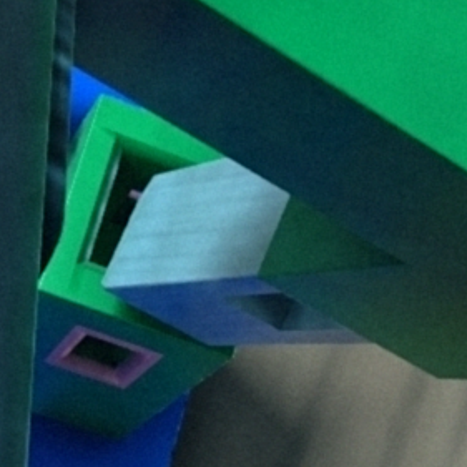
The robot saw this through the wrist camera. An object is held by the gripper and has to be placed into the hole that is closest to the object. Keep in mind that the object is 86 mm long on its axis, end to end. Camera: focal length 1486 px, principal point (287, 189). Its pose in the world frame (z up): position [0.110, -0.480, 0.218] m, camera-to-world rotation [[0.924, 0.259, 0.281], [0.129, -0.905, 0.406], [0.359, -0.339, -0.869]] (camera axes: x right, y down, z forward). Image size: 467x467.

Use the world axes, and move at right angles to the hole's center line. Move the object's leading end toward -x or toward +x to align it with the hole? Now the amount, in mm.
1.0 mm +x

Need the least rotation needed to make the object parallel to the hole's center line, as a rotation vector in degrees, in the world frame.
[-12, -11, 0]

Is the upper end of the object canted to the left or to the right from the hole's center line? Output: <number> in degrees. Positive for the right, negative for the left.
9

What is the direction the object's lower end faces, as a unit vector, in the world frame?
[-0.19, 0.20, -0.96]

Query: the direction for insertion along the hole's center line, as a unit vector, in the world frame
[0.00, 0.00, -1.00]

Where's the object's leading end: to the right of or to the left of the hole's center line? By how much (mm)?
2.0 mm left

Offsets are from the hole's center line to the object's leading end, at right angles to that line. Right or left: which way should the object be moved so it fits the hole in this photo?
right

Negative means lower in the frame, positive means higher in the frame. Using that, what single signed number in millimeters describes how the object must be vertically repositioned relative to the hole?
+6.6 mm

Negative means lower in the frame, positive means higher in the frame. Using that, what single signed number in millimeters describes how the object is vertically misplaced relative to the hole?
-6.6 mm

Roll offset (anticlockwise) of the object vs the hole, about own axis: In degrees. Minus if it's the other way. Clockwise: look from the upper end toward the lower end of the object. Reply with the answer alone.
-5

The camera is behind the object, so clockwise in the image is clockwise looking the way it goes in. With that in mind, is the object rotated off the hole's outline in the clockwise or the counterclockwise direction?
It's rotated off in the clockwise direction.

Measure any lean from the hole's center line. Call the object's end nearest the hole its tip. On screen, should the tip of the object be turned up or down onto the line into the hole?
down
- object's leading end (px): (159, 263)
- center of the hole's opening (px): (166, 223)
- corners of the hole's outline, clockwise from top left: (120, 138), (246, 186), (213, 309), (80, 262)
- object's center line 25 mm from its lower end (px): (267, 249)
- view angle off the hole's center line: 25°
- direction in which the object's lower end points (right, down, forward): [-0.49, 0.10, 0.86]
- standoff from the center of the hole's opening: 4.7 mm
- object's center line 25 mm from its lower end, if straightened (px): (233, 187)
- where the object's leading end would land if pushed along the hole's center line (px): (148, 275)
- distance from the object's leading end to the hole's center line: 6.9 mm
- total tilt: 16°
